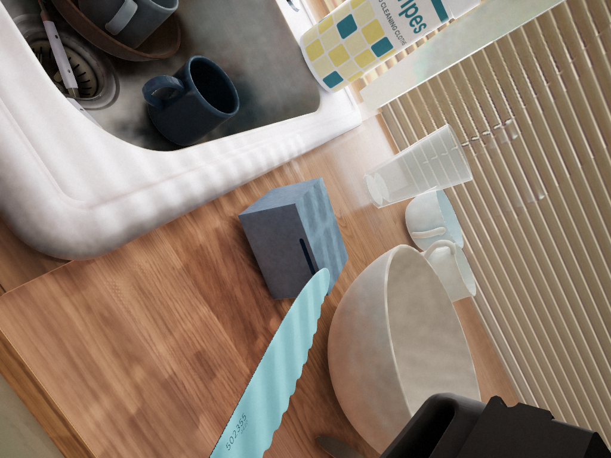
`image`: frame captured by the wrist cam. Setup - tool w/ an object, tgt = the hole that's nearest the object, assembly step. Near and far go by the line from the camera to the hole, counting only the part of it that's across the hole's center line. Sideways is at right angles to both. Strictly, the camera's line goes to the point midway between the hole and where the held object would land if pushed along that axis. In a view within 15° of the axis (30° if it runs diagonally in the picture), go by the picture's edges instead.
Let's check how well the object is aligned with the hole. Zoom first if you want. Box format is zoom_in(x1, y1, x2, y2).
zoom_in(230, 190, 440, 400)
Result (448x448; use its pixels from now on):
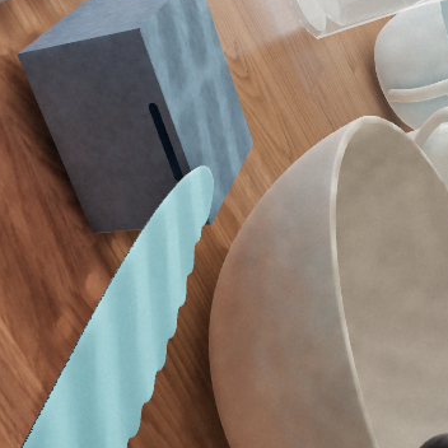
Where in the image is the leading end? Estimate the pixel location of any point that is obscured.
(211, 174)
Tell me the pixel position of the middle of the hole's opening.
(166, 142)
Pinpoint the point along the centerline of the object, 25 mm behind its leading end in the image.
(186, 220)
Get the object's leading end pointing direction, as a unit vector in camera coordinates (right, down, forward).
[0.35, -0.45, 0.82]
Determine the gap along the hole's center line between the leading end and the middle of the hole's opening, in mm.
3.3 mm
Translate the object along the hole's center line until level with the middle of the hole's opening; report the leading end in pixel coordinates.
(214, 169)
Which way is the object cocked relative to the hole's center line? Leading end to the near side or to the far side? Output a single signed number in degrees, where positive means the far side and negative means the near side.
-1
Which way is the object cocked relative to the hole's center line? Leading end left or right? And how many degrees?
Left, 1 degree
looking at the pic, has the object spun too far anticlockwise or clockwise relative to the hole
clockwise
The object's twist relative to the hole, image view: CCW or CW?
CW
